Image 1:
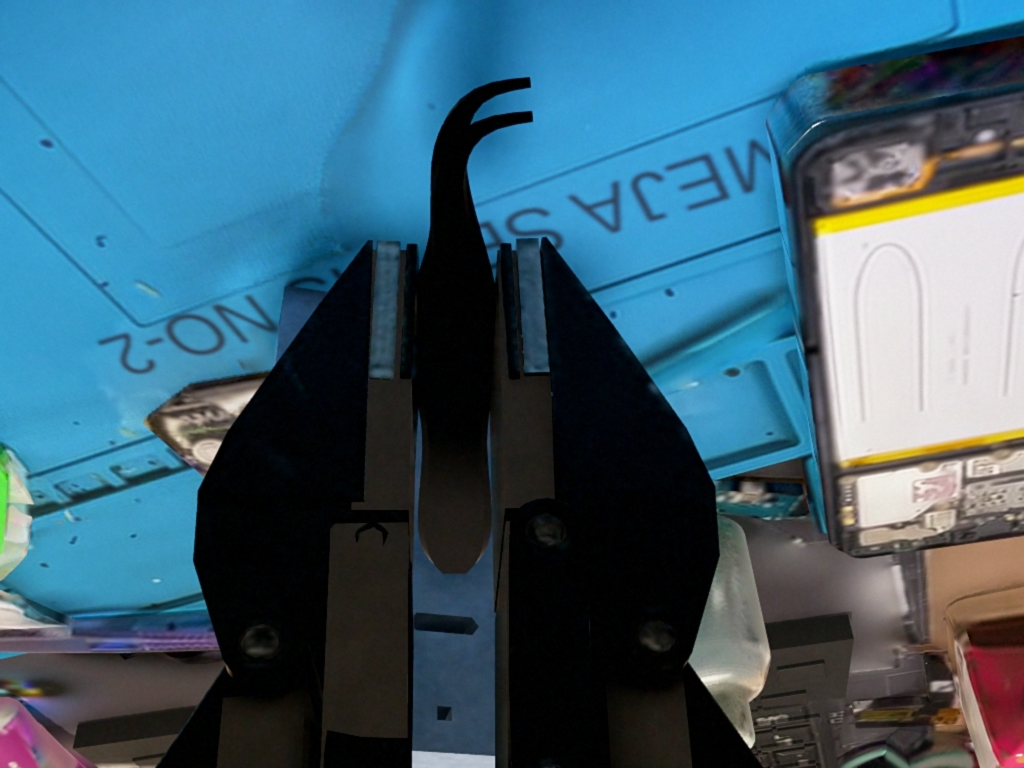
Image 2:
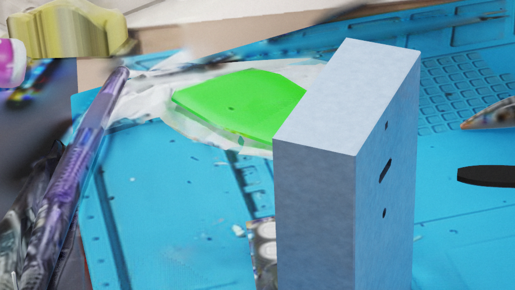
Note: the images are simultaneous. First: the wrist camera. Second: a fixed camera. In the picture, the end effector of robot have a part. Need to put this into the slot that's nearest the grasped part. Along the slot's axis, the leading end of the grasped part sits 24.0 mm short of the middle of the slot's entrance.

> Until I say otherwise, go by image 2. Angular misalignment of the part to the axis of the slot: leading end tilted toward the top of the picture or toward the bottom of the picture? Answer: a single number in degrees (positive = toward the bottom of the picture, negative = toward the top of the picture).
10
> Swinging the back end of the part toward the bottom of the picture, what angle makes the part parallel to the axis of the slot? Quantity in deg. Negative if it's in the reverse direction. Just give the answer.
10
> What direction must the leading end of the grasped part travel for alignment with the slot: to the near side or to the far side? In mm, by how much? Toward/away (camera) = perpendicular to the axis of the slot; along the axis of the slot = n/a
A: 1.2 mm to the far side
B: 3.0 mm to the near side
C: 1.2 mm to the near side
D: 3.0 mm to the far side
C
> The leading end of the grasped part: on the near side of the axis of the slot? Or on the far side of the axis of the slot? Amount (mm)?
far side, 1.2 mm
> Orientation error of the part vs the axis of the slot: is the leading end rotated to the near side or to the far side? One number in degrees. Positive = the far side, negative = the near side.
-8
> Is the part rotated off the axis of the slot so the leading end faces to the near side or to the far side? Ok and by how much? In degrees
near side, 8 degrees
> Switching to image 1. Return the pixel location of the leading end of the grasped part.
(454, 568)
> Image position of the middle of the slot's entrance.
(444, 623)
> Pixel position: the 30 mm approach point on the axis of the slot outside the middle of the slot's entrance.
(479, 540)
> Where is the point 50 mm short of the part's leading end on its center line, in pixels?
(455, 401)
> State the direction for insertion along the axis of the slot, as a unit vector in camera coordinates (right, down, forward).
[-0.25, 0.63, 0.74]
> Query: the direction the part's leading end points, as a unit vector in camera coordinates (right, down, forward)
[-0.04, 0.60, 0.80]
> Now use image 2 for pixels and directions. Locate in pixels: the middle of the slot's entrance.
(385, 170)
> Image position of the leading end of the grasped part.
(457, 174)
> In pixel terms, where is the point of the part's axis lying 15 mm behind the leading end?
(503, 176)
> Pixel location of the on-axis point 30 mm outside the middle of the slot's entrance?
(471, 189)
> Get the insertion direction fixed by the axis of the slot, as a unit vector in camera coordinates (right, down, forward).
[-0.92, -0.20, 0.35]
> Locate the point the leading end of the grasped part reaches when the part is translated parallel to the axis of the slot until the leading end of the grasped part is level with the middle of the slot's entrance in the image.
(388, 159)
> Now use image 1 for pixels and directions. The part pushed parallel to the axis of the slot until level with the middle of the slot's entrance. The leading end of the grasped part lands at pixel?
(427, 633)
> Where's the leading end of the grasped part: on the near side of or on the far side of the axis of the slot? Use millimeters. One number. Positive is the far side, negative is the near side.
-3.3
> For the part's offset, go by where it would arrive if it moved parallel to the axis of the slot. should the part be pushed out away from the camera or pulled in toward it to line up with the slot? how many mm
pushed out away from the camera, 3.3 mm
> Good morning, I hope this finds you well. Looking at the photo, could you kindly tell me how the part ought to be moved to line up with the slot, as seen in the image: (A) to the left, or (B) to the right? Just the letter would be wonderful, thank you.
B
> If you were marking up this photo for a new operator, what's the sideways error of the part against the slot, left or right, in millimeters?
Left, 2.2 mm
